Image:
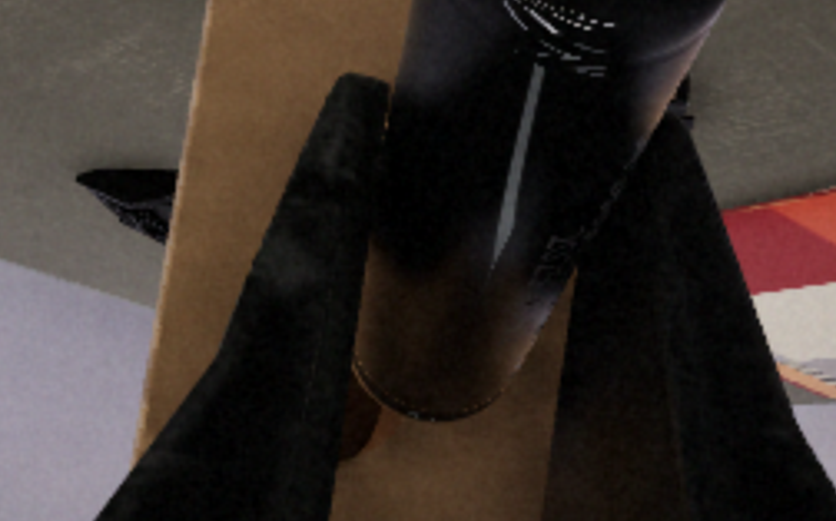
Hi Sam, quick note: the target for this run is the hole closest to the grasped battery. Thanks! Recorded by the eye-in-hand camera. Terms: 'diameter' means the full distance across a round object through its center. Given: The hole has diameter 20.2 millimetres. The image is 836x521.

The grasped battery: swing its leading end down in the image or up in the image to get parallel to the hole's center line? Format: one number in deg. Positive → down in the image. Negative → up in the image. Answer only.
-10
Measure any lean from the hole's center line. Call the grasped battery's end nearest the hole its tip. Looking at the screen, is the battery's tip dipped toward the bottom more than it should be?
Yes
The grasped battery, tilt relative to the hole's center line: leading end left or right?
right
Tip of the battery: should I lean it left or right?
Left.
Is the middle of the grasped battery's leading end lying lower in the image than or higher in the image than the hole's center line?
higher
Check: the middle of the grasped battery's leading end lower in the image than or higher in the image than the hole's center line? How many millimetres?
2 mm higher
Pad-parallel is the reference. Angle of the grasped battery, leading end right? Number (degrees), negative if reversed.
0
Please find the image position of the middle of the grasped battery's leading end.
(431, 343)
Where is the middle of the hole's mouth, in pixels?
(327, 366)
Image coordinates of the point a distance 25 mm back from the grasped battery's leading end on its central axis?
(472, 237)
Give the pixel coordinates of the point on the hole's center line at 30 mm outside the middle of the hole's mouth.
(397, 299)
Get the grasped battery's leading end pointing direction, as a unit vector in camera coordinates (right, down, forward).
[-0.09, 0.47, 0.88]
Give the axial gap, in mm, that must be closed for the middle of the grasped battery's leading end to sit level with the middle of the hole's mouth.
5 mm
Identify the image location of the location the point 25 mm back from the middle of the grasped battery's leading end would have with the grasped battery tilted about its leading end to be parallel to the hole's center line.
(512, 284)
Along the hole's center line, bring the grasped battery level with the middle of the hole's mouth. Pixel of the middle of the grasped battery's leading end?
(419, 352)
